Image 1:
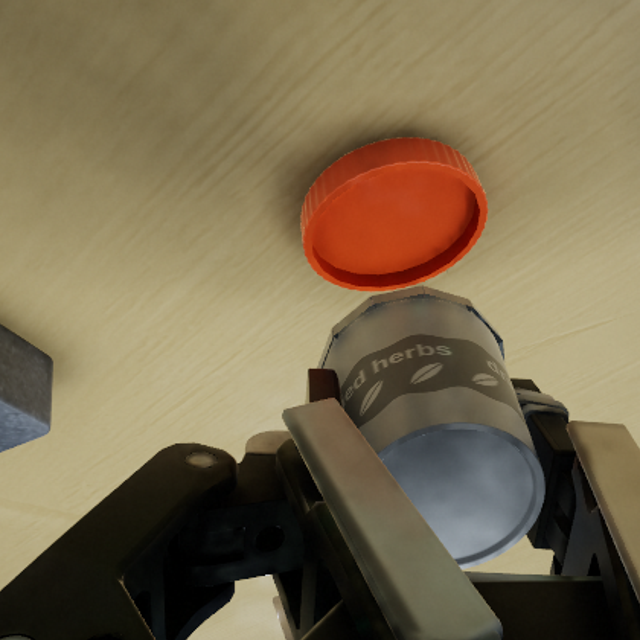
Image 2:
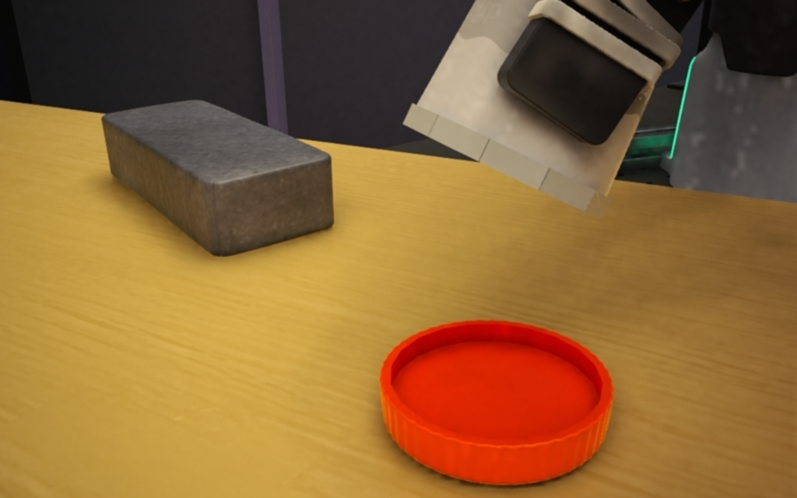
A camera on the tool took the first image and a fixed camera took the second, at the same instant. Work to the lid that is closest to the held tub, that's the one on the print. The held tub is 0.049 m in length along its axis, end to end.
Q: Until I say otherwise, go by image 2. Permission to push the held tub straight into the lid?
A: Not yet. Swing the held tub's rear end 24.1° to the left and 15.9° nearer to the camera, pivoting on its leading end. Move the held tub 0.7 mm to the right and 5.7 mm nearer to the camera. Then guide it straight in.
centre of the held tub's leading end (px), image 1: (409, 371)
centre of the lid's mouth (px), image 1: (395, 233)
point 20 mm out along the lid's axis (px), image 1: (410, 290)
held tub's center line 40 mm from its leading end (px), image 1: (439, 472)
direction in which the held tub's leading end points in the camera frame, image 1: [-0.02, -0.52, 0.85]
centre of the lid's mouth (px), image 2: (494, 374)
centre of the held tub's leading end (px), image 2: (500, 170)
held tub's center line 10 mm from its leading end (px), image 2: (522, 126)
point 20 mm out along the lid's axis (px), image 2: (498, 294)
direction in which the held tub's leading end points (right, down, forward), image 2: [-0.43, 0.89, 0.17]
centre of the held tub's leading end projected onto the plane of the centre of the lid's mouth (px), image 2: (492, 360)
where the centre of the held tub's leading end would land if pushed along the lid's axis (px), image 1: (375, 232)
